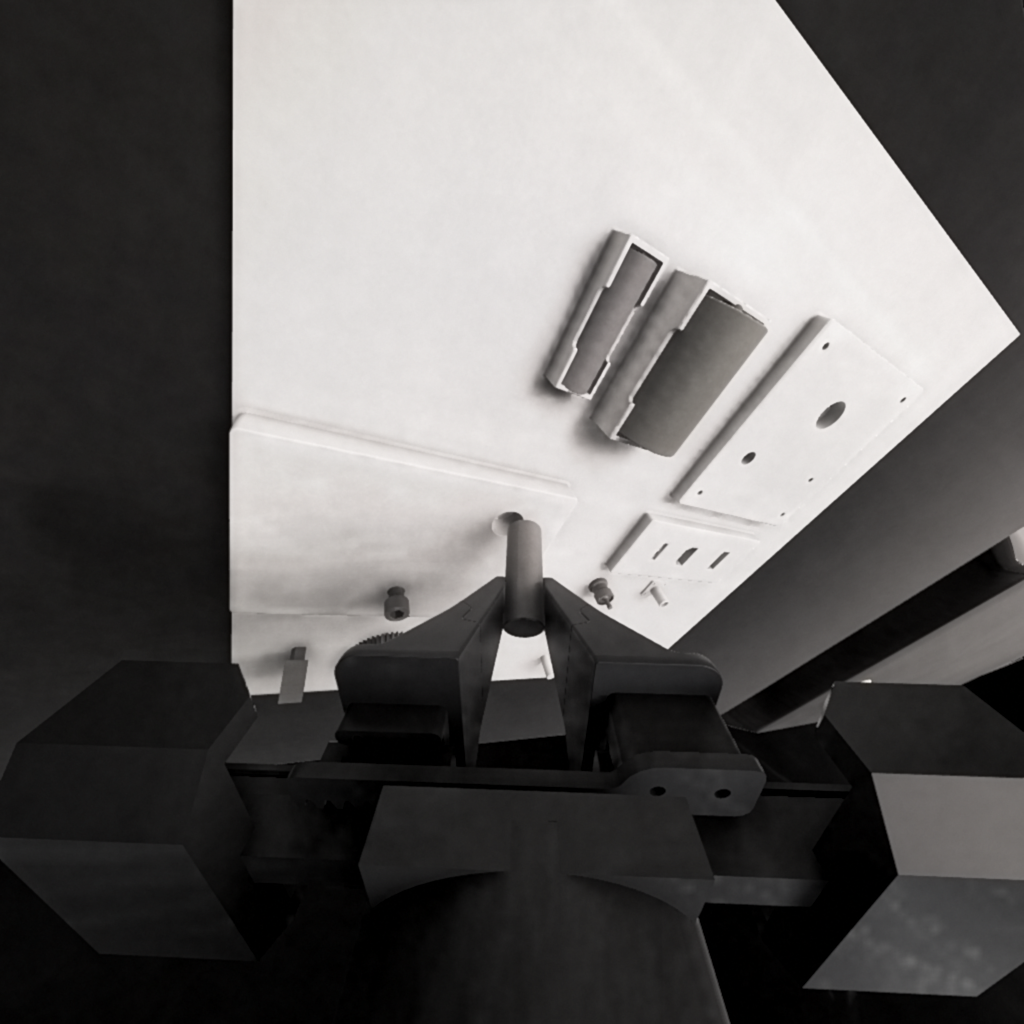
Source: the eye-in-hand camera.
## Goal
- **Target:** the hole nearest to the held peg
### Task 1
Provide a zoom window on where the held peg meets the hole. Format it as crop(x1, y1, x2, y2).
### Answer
crop(410, 450, 660, 700)
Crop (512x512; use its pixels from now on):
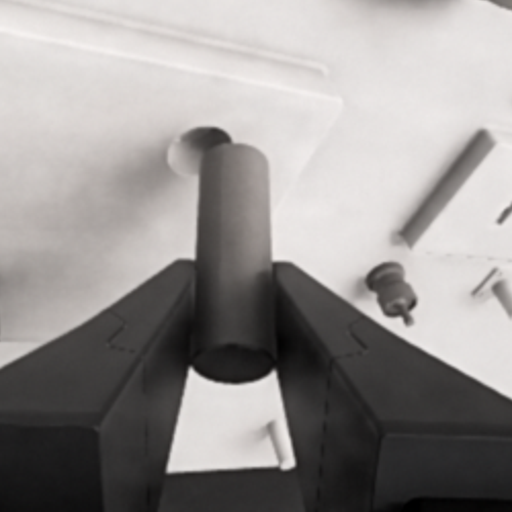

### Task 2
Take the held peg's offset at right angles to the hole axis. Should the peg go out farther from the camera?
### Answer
Yes

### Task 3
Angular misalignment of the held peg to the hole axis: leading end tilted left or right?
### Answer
Right
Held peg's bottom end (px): [234, 164]
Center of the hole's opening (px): [200, 151]
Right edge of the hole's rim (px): [231, 139]
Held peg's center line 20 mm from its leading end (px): [233, 236]
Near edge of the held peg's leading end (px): [225, 141]
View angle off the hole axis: 46 deg
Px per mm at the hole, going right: 3.9
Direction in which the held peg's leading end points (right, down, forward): [0.03, -0.72, 0.69]
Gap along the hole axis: 17.3 mm
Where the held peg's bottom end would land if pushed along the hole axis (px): [214, 116]
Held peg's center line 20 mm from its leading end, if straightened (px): [261, 229]
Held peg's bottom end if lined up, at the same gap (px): [218, 200]
